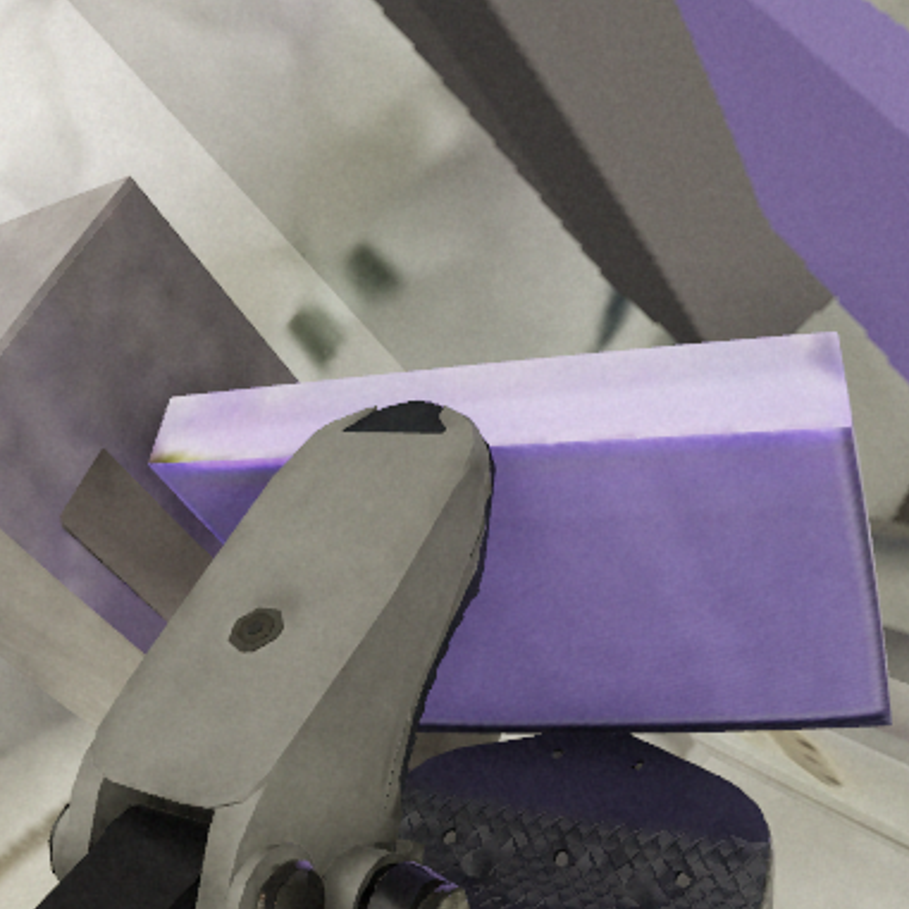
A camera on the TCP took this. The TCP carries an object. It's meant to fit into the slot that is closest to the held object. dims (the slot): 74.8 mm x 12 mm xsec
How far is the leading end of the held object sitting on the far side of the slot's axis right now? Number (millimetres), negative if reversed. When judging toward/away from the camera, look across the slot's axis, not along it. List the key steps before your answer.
Leading end at (299, 590), slot at (251, 643)
Gap along the axis ≈ 7.3 mm
Pushed straight in, it lands at (264, 588)
Its miss has a component of 8.0 px away from the camera
Scale that way ≈ 5.0 px/mm
Offset = 8.0 / 5.0 = 1.6 mm
Final answer: 1.6
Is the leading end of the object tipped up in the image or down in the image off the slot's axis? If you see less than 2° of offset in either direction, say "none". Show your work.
Leading end at (299, 590)
50 mm back along its center line: (643, 578)
If it were straight, that would be at (610, 609)
The difference has a component of 37.4 px up in the image
At about 8.37 px/mm, that's 37.4 / 8.37 = 4.5 mm
Its rear end leans asin(4.5 / 50) = 5° that way, so its leading end points down in the image
Final answer: down
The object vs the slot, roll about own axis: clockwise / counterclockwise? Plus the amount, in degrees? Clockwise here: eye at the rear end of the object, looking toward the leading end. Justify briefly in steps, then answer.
Across its leading end, its midline runs from (289, 622) to (308, 559)
Matched to the slot, that would run from (288, 621) to (309, 561)
So it's rolled about 3° counterclockwise
Final answer: counterclockwise, 3°
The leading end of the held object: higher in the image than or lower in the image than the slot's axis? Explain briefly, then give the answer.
Leading end at (299, 590), slot at (251, 643)
Gap along the axis ≈ 7.3 mm
Pushed straight in, it lands at (264, 588)
Its miss has a component of 57.0 px up in the image
Scale that way ≈ 6.83 px/mm
Offset = 57.0 / 6.83 = 8.3 mm
Final answer: higher
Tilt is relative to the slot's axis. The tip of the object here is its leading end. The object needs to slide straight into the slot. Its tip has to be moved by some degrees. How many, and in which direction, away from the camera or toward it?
12 degrees, away from the camera.
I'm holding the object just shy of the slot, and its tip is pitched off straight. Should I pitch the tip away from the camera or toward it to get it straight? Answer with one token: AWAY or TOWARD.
AWAY
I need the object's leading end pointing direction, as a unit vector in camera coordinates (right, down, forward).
[-0.90, 0.08, 0.43]
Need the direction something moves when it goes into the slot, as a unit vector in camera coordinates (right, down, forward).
[-0.79, 0.03, 0.61]
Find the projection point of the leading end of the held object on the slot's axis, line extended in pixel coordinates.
(285, 648)
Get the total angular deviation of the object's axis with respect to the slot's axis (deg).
13°
